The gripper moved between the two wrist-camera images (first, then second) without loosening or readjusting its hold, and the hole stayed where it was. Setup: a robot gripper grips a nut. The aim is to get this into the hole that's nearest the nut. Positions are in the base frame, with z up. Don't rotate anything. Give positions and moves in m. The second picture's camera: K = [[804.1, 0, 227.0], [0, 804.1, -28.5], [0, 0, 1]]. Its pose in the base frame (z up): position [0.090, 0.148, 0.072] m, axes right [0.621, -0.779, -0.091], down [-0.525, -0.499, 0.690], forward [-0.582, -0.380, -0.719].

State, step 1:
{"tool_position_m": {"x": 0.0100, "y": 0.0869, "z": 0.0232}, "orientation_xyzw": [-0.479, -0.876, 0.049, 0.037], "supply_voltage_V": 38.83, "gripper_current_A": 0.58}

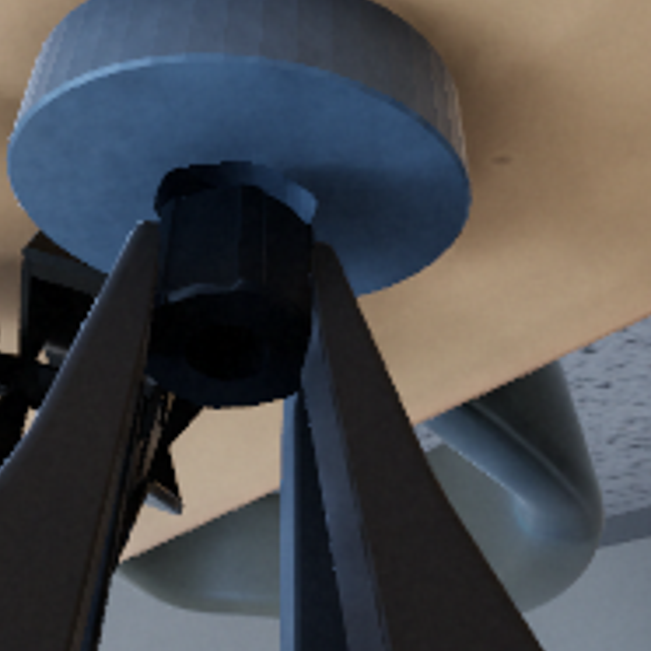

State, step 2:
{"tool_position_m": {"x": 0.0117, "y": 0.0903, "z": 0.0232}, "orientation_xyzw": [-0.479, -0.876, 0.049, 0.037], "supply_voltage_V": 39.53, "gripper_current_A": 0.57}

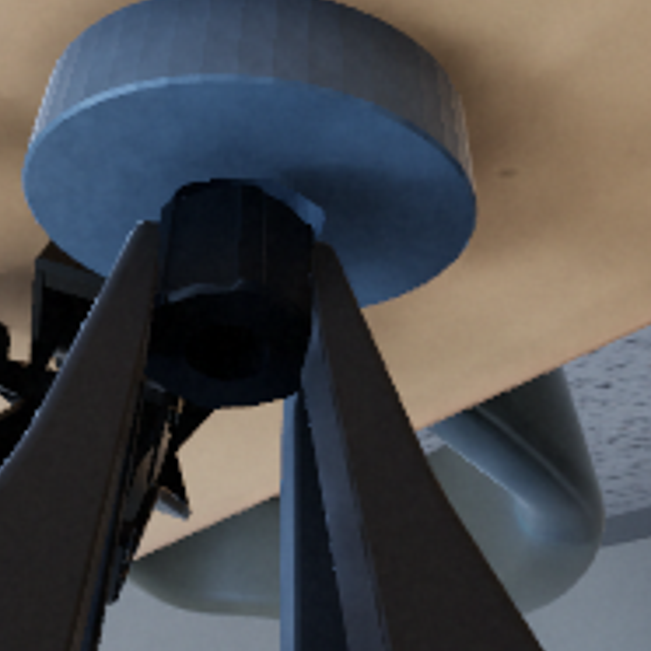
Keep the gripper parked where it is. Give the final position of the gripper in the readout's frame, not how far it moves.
{"x": 0.0117, "y": 0.0903, "z": 0.0232}

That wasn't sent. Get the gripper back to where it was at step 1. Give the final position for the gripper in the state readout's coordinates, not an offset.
{"x": 0.0100, "y": 0.0869, "z": 0.0232}

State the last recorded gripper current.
0.57 A
